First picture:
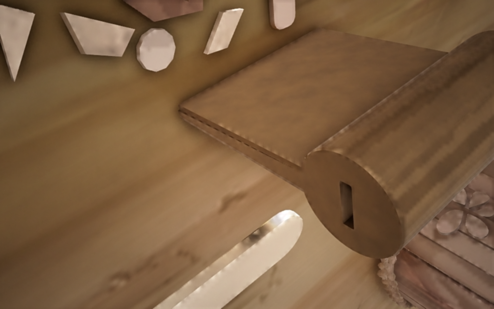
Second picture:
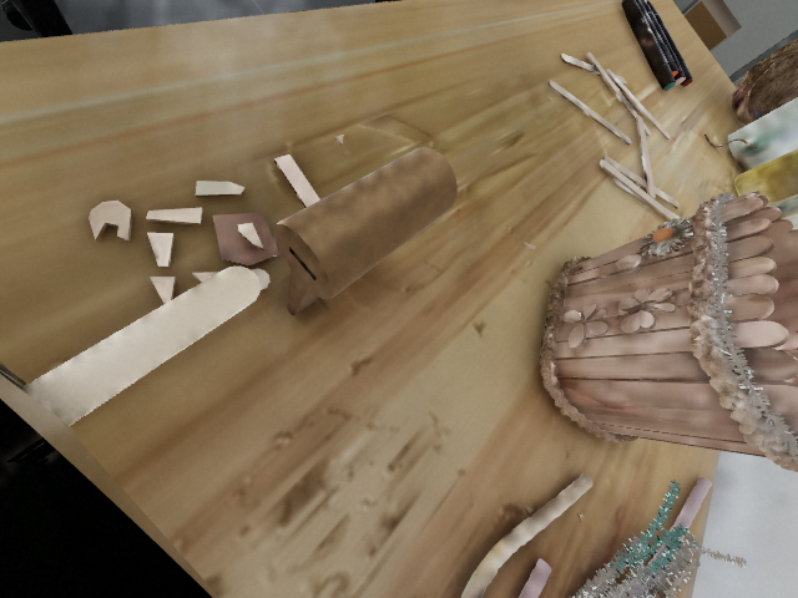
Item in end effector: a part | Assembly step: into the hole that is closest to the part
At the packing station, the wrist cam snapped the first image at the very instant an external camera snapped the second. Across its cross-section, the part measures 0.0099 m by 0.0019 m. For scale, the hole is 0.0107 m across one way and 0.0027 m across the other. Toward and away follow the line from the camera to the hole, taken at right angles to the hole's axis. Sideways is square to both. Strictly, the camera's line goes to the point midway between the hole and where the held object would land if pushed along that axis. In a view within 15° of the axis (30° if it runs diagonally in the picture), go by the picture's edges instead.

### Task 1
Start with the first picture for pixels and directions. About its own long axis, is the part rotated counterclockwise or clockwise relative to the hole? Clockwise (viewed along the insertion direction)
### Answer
Clockwise
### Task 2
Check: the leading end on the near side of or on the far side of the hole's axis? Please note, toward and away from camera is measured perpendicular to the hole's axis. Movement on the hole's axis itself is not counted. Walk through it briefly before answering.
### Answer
The first picture: leading end at (299, 220), hole at (346, 205)
The second picture: leading end at (256, 275), hole at (302, 264)
Let g be the gap along the axis, d the offset away from the first picture's camera, and s the offset downward in the first picture
s ≈ -3.1 mm
In the first picture it looks 7.5 mm out along the axis: 0.84 g + 0.53 d + 0.01 s = 7.5
In the second picture it looks -3.7 mm across the axis (down is positive): 0.93 d + 0.37 s = -3.7
Solving: g = 10.7 mm, d = -2.7 mm
Answer: Near side
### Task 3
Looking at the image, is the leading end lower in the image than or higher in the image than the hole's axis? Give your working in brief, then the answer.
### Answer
Leading end at (299, 220), hole at (346, 205)
Gap along the axis ≈ 10.7 mm
Pushed straight in, it lands at (341, 187)
Its miss has a component of 17.6 px toward the top of the picture
Scale that way ≈ 5.75 px/mm
Offset = 17.6 / 5.75 = 3.1 mm
Answer: Higher
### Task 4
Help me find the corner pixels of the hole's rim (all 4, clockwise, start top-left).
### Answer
(339, 180), (351, 186), (354, 229), (342, 223)
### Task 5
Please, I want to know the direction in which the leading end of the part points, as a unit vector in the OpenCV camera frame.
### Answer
[0.75, -0.50, 0.43]
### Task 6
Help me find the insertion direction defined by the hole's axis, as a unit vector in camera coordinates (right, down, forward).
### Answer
[0.75, -0.49, 0.44]
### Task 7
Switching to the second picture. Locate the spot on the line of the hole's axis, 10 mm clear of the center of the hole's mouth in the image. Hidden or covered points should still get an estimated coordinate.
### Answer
(269, 285)
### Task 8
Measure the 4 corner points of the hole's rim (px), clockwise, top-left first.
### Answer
(289, 246), (316, 278), (315, 281), (288, 250)
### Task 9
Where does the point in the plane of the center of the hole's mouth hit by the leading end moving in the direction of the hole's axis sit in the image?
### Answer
(292, 253)
